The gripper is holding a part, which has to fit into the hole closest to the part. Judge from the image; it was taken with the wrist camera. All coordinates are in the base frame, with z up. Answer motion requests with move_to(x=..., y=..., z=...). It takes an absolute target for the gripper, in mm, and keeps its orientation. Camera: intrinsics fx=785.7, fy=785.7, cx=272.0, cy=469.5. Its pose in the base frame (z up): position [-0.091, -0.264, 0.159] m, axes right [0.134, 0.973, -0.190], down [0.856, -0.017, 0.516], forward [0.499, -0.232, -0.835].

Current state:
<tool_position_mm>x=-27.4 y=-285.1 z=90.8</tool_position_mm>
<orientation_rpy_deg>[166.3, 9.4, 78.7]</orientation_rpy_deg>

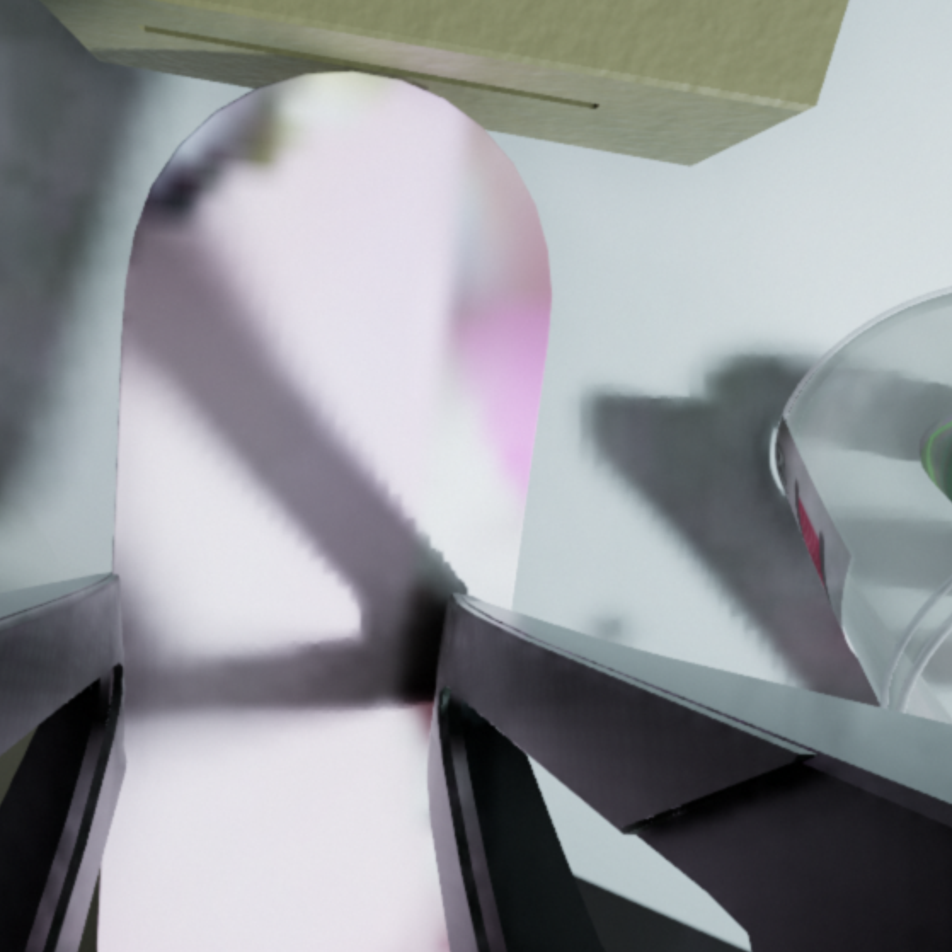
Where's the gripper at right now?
x=-27.4 y=-285.1 z=90.8
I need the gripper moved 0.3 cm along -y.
move_to(x=-27.4, y=-288.1, z=90.8)
